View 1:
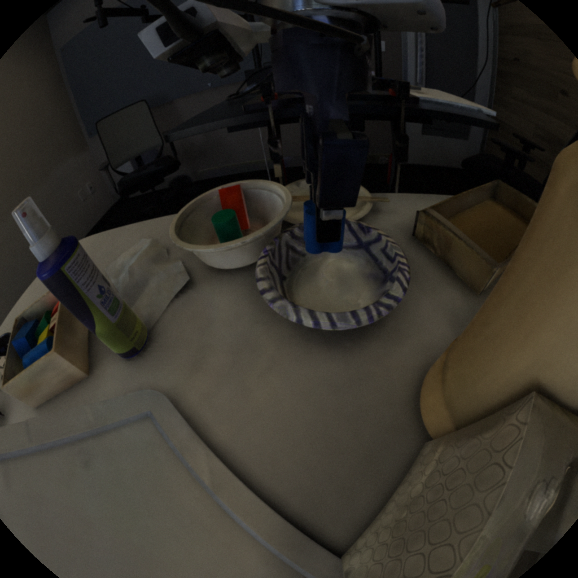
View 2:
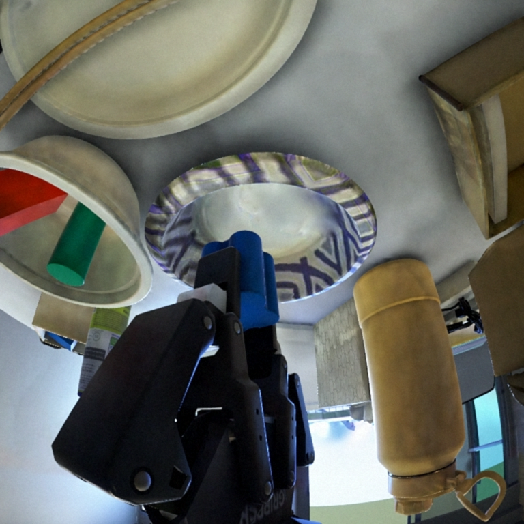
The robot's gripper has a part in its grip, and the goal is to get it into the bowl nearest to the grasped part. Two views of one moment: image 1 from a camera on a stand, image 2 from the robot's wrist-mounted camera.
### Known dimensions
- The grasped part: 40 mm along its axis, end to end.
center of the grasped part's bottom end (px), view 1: (322, 243)
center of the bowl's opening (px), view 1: (332, 257)
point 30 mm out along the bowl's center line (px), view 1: (332, 232)
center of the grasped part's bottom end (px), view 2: (238, 256)
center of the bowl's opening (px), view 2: (261, 261)
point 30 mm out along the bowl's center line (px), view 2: (261, 304)
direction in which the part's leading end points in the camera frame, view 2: [-0.05, -0.75, 0.66]
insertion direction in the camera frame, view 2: [-0.02, -0.83, 0.55]
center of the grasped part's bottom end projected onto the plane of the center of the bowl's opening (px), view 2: (238, 249)
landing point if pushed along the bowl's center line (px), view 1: (323, 247)

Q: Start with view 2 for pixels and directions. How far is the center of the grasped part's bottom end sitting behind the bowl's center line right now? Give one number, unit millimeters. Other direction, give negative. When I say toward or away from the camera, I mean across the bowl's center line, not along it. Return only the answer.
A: -12.0

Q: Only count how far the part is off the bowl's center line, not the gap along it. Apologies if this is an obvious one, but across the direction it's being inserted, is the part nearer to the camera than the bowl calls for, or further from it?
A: nearer

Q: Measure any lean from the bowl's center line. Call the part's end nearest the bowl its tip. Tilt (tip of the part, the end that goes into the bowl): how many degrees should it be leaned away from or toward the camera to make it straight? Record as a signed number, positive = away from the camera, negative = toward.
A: -8°

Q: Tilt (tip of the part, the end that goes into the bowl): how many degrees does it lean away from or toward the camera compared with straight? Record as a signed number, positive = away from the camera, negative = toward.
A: 8°

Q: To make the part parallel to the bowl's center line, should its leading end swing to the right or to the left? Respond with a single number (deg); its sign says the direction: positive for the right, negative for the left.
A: 1
